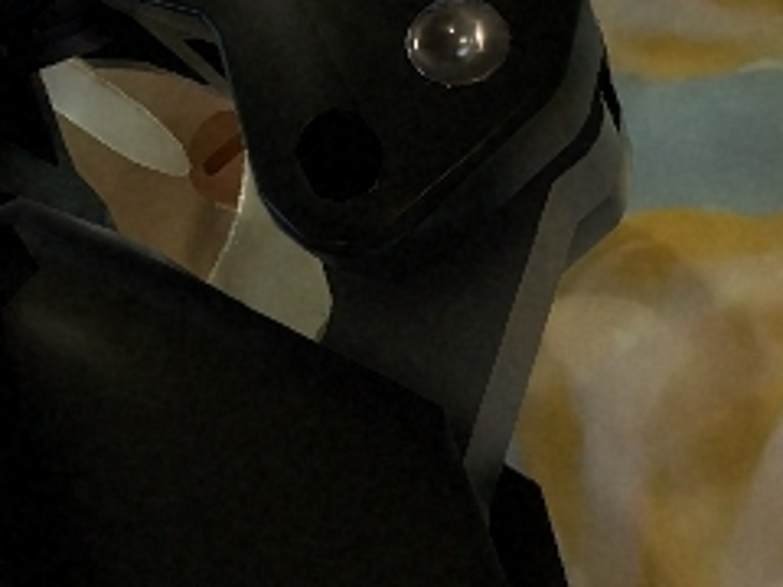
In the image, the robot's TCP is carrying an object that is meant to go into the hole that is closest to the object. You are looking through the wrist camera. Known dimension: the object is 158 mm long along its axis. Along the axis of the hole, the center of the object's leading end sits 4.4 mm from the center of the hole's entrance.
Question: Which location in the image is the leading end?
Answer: (187, 170)
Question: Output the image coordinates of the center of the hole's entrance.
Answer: (224, 154)
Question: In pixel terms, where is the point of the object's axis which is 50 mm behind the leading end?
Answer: (69, 86)
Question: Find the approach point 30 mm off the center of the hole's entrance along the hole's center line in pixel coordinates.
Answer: (148, 117)
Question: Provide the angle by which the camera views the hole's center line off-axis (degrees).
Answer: 38.2 deg
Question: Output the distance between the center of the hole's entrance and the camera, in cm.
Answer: 21.8 cm
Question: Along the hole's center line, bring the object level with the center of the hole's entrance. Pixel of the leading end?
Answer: (197, 175)
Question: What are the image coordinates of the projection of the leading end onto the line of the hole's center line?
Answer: (214, 149)
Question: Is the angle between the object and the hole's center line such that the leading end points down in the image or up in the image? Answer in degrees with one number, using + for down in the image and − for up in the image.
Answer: 7.1
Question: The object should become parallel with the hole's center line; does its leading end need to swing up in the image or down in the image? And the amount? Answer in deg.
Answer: up, 7.1 deg
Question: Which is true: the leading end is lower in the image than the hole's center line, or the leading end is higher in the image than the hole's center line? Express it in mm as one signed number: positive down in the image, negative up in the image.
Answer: 7.4
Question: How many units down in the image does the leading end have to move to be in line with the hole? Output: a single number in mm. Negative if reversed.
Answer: -7.4
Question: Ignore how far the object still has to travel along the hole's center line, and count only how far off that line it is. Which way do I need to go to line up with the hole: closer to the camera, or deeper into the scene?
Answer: Closer to the camera.
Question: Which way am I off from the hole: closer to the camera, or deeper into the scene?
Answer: Deeper into the scene.
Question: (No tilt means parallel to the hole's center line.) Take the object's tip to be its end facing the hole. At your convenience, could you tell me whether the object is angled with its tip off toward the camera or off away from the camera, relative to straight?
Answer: Away
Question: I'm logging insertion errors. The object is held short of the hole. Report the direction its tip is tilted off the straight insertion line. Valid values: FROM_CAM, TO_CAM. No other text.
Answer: FROM_CAM
